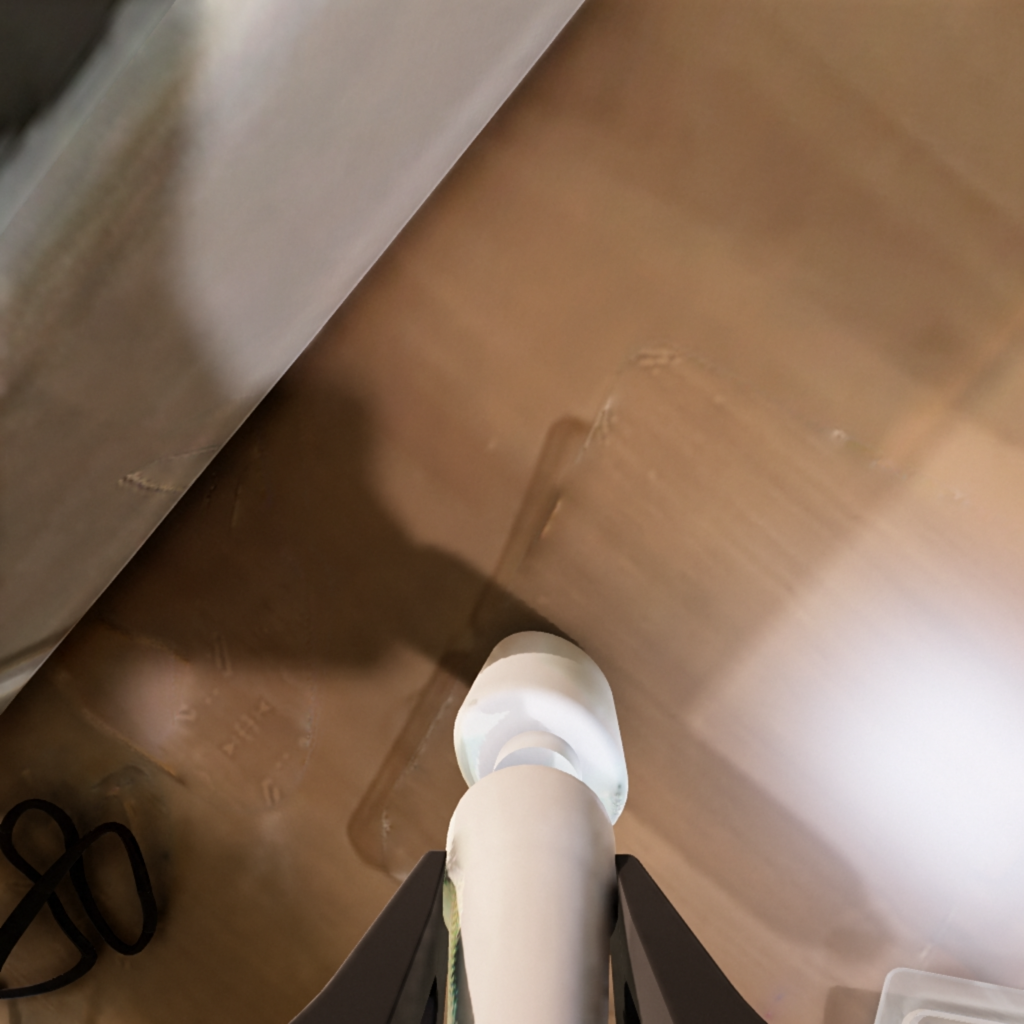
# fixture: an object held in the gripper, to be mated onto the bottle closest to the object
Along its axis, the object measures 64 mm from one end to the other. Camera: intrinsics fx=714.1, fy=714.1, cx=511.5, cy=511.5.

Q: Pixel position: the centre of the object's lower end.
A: (531, 835)
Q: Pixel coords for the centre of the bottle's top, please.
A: (535, 791)
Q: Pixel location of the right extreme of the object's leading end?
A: (612, 846)
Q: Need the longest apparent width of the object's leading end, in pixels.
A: 164
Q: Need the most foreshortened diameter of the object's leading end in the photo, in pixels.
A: 140
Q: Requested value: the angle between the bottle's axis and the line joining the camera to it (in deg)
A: 24
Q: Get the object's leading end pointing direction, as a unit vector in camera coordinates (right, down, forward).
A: [0.05, -0.21, 0.98]
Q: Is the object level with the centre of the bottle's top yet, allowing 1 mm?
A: No
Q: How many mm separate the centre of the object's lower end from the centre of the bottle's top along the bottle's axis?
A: 16.4 mm
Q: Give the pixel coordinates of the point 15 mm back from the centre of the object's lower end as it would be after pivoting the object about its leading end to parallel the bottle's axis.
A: (523, 892)
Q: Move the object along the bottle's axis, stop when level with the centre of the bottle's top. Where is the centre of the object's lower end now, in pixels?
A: (538, 788)
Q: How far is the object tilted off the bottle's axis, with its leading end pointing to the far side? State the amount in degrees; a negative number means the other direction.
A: -9
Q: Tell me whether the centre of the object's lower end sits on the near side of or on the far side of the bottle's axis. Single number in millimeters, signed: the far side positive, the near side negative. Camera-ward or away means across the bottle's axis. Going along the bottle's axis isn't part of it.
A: -0.7
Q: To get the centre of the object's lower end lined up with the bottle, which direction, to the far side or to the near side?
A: Far side
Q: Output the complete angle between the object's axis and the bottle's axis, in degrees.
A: 10
